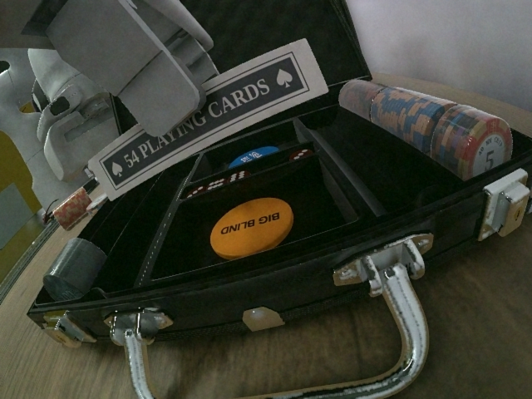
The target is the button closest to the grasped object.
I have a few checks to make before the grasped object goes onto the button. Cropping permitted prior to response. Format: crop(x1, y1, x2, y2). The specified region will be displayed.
crop(80, 0, 410, 330)
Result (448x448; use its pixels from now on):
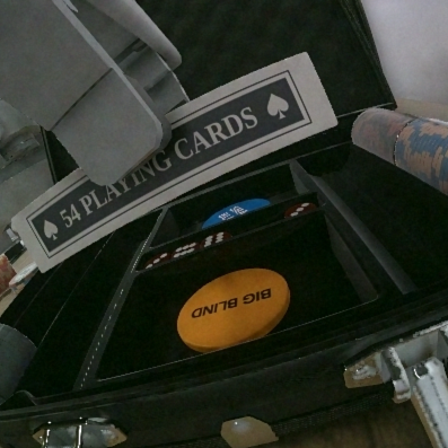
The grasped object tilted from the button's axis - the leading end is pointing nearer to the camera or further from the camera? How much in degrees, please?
8 degrees nearer
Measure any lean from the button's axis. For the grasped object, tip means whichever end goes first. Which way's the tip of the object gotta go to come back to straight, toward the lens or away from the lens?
Away
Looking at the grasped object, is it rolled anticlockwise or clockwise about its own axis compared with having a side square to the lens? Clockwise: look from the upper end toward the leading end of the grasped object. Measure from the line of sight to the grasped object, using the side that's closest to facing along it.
Clockwise
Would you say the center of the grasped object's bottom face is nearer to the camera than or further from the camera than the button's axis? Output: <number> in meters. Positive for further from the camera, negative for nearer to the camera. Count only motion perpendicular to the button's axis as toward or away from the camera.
-0.0047
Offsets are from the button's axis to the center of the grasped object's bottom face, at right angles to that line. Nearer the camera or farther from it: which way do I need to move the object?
Farther from it.
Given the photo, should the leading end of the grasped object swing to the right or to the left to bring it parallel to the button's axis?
Left
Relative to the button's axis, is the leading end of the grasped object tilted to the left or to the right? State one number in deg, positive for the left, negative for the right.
-3
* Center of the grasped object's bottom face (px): [188, 183]
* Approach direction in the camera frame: [0.33, 0.80, 0.49]
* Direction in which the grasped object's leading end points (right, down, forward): [0.42, 0.83, 0.37]
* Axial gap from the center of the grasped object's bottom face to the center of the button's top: 0.0521 m
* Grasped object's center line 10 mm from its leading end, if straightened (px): [176, 155]
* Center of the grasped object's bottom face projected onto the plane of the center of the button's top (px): [243, 303]
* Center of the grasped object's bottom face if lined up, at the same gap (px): [175, 186]
